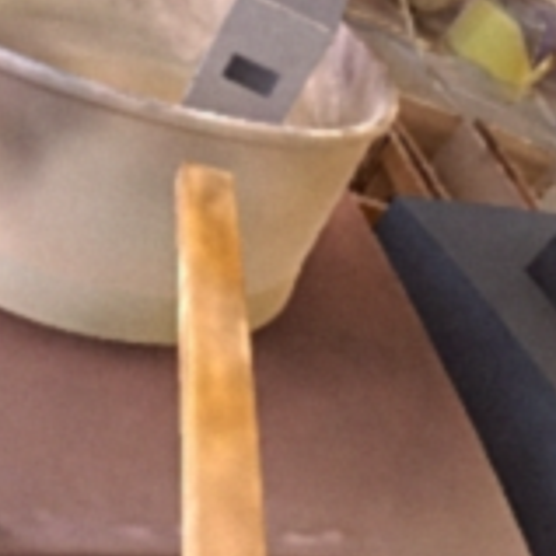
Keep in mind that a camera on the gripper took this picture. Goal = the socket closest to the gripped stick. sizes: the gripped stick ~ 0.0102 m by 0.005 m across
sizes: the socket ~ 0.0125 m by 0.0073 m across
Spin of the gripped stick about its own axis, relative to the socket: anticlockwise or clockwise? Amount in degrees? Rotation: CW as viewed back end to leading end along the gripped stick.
anticlockwise, 4°
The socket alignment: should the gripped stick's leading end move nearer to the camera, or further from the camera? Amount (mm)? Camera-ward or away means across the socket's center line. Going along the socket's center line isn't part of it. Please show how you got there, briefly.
Leading end at [204, 175], socket at [251, 75]
Gap along the axis ≈ 57.7 mm
Pushed straight in, it lands at [251, 75]
Its miss has a component of 0.0 px further from the camera
Scale that way ≈ 3.72 px/mm
Offset = 0.0 / 3.72 = 0.0 mm
=> 0.0 mm
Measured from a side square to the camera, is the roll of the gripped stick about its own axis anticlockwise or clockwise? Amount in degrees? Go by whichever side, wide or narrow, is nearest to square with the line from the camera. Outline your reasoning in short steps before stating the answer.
Across its leading end, its midline runs from [178, 168] to [230, 183]
Square to the camera, that would run from [177, 177] to [231, 174]
So it's rolled about 23° clockwise
=> clockwise, 23°
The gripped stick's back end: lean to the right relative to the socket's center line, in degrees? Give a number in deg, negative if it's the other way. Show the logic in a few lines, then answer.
Leading end at [204, 175]
50 mm back along its center line: [214, 331]
If it were straight, that would be at [143, 312]
The difference has a component of 72.9 px to the right
At about 6.5 px/mm, that's 72.9 / 6.5 = 11.2 mm
Its back end leans asin(11.2 / 50) = 13° that way, so its leading end points to the left
=> 13
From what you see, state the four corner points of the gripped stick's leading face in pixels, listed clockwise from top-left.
[183, 158], [234, 173], [225, 193], [174, 178]
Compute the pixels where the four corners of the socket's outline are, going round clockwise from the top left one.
[232, 52], [282, 75], [268, 99], [219, 76]
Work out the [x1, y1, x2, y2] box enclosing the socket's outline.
[219, 52, 282, 99]
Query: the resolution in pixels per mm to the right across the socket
4.4
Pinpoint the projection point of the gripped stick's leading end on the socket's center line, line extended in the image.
[203, 175]
